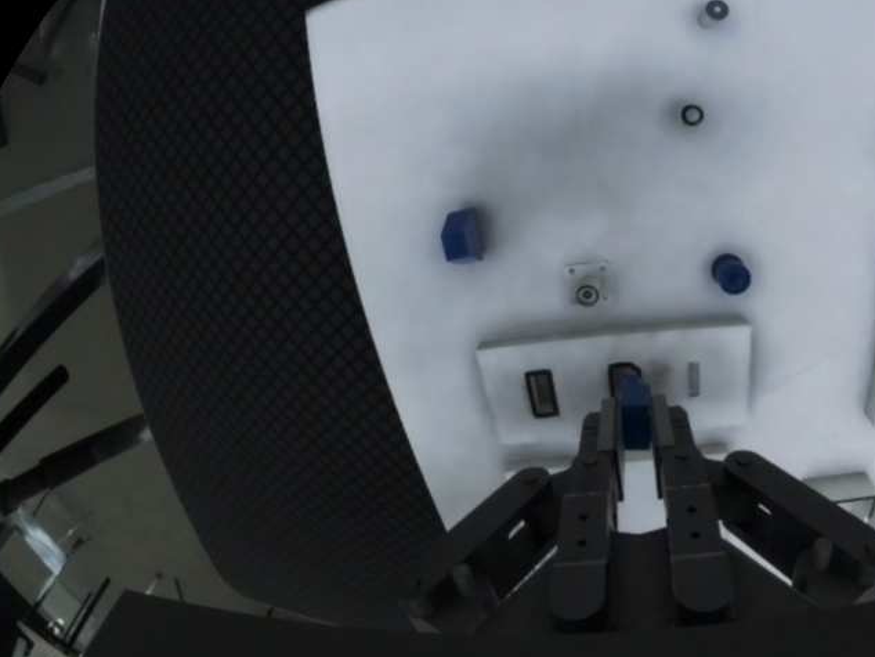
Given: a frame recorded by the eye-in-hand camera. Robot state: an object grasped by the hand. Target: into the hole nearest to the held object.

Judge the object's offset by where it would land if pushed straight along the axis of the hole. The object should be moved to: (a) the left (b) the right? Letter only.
a
